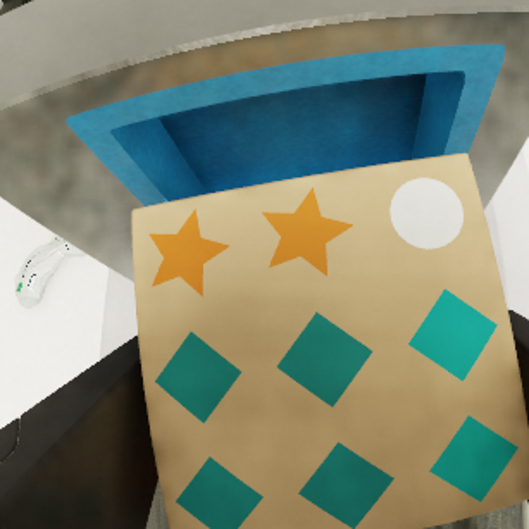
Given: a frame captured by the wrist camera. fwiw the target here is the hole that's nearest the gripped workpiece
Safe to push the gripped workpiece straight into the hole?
Not yet. Swing the gripped workpiece's rear end 5.3 degrees towards the camera, pivoting on its leading end. Shift the gripped workpiece 7.3 mm towards the camera. Then push it straight in.
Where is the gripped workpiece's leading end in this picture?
[309, 226]
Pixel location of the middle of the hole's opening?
[303, 182]
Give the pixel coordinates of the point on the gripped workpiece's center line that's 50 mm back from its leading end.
[346, 455]
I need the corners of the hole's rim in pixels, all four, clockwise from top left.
[106, 129], [470, 69], [423, 218], [211, 250]
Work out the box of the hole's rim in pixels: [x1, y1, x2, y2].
[106, 69, 470, 250]
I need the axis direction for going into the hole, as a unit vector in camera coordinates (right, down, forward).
[-0.14, -0.93, 0.35]
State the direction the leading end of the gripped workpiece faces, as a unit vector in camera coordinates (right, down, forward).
[-0.16, -0.95, 0.26]
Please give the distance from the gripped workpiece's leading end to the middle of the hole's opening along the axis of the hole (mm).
7.1 mm
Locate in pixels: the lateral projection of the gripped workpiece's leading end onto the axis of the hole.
[307, 212]
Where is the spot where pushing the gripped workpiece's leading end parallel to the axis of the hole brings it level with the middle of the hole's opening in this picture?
[305, 197]
